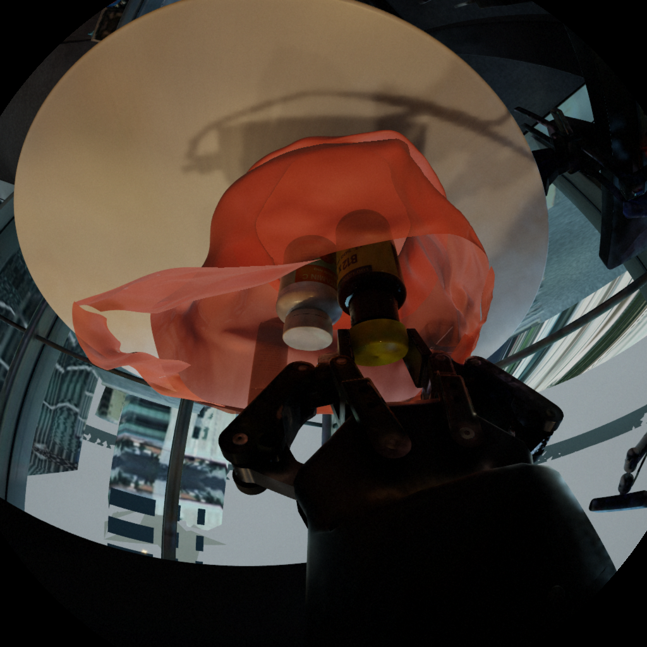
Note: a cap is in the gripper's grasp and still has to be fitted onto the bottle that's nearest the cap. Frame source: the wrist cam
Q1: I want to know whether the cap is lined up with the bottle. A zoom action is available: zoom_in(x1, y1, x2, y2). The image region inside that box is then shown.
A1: zoom_in(310, 270, 410, 370)
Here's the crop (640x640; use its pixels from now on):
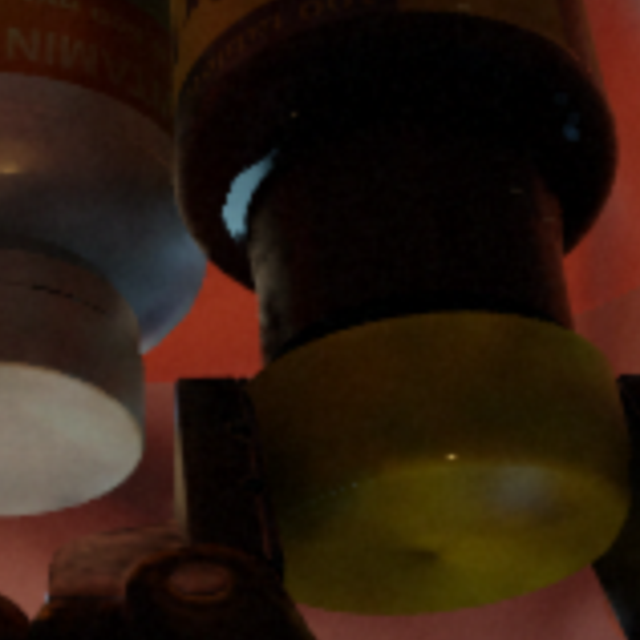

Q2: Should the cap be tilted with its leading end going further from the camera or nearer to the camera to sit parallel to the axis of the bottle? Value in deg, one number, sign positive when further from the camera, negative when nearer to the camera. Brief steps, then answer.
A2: If it were straight, the cap would be seen about 60° from end-on
It's seen about 63° from end-on
Its rear end leans 63 - 60 = 3° further from the camera, so its leading end points nearer to the camera
So: +3

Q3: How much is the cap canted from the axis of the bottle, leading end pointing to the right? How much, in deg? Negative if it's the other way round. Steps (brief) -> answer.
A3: Leading end at (421, 415)
10 mm back along its center line: (433, 504)
If it were straight, that would be at (430, 503)
The difference has a component of 2.8 px to the right
At about 10.17 px/mm, that's 2.8 / 10.17 = 0.3 mm
Its rear end leans asin(0.3 / 10) = 2° that way, so its leading end points to the left
So: -2

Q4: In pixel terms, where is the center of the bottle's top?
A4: (421, 381)

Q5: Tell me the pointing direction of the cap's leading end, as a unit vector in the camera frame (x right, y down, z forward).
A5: [-0.02, -0.86, 0.51]

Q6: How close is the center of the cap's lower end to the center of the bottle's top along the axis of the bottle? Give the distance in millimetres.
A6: 4.0 mm

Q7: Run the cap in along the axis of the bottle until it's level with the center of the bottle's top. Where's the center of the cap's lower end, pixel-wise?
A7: (417, 381)
